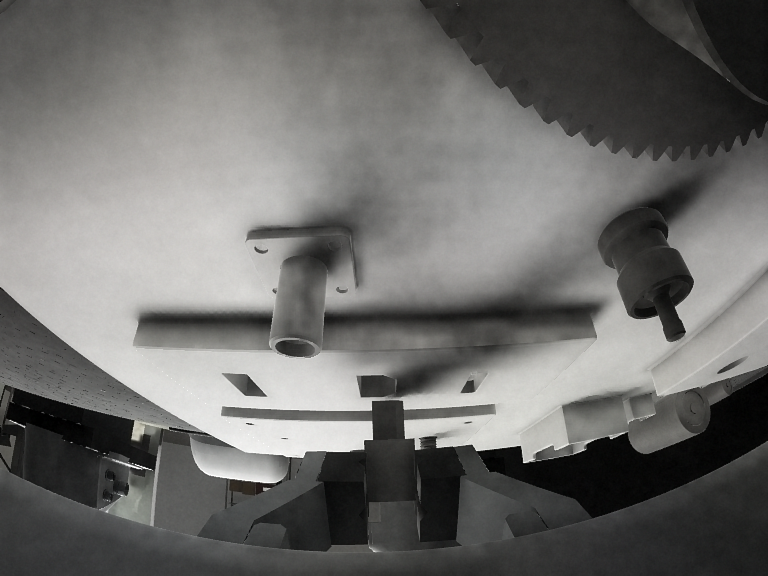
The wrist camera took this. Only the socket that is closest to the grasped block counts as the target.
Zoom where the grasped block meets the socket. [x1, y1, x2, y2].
[310, 350, 490, 530]
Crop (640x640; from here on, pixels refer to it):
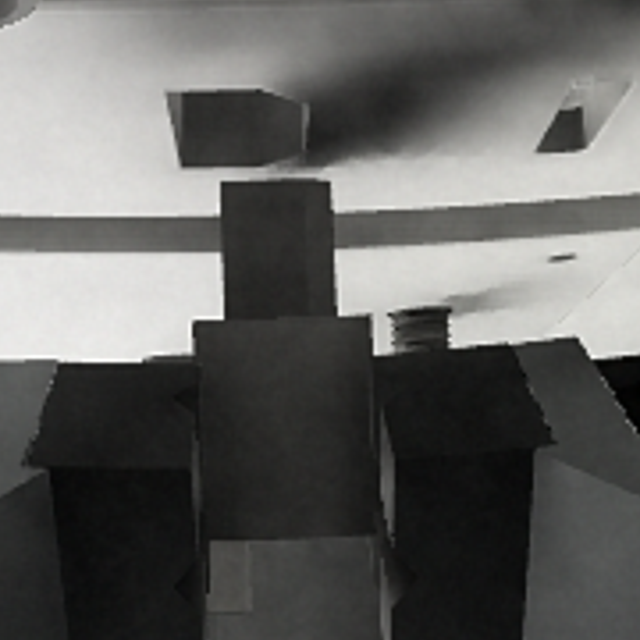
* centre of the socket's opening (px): x=238, y=134
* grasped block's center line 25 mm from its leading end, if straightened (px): x=284, y=511
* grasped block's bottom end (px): x=275, y=192
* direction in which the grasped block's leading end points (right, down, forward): [-0.03, -0.91, 0.42]
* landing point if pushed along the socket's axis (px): x=273, y=146
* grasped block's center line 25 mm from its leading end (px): x=286, y=508
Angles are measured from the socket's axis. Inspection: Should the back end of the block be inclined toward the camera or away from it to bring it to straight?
The back end should be inclined 10° toward the camera.
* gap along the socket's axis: 4 mm
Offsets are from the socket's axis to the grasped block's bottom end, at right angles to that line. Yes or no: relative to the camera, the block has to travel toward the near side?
Yes
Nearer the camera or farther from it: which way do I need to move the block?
Nearer the camera.
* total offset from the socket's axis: 4 mm
